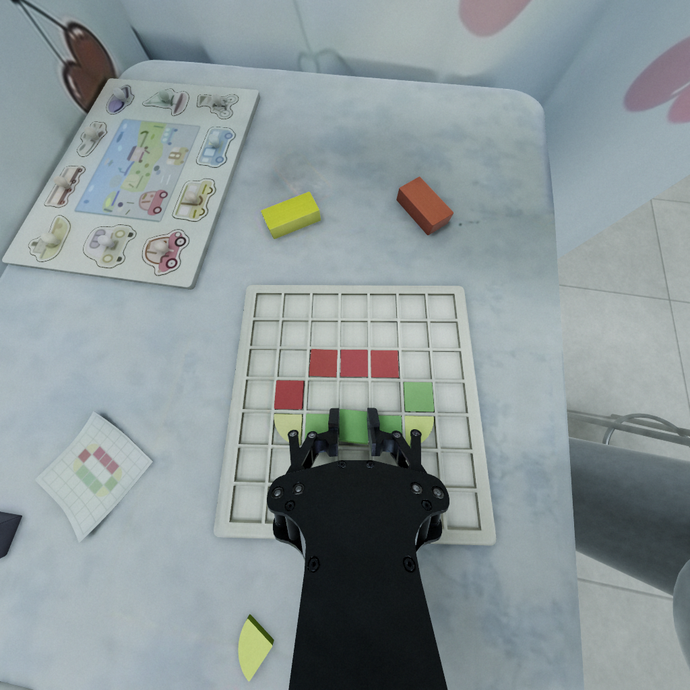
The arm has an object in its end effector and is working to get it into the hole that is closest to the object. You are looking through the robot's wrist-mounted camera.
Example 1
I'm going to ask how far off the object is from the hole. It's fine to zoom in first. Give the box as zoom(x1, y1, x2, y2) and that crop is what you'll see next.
zoom(310, 370, 410, 470)
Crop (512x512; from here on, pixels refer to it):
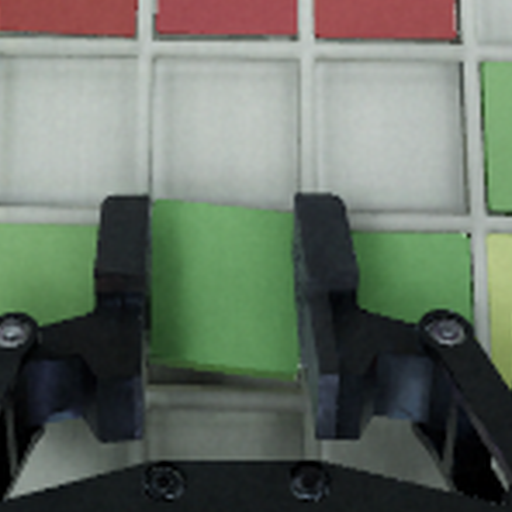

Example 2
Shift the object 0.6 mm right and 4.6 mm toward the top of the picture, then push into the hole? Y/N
No. That move goes the wrong way. Tilt the object's tail end 29° toward the bottom of the picture, pivoting on its leading end. Twist it 5° counterclockwise, as seen from its tail end. Shift the object 0.6 mm right and 4.6 mm toward the bottom of the picture. Then push it straight in.

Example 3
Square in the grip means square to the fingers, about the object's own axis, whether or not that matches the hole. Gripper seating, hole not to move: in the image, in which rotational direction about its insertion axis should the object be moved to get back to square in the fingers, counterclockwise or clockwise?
Counterclockwise

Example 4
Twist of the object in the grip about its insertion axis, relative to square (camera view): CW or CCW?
CW
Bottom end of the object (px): (222, 289)
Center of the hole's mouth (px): (224, 308)
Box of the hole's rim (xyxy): [145, 225, 304, 394]
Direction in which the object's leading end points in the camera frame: [0.01, 0.67, 0.74]
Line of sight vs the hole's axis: 10°
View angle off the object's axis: 20°

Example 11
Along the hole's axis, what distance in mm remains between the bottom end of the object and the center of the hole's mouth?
Can't tell exactly from nearly end-on: about 5 to 25 mm. A look from the side would help.
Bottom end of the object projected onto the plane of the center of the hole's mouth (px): (221, 280)
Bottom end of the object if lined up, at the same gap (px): (226, 319)
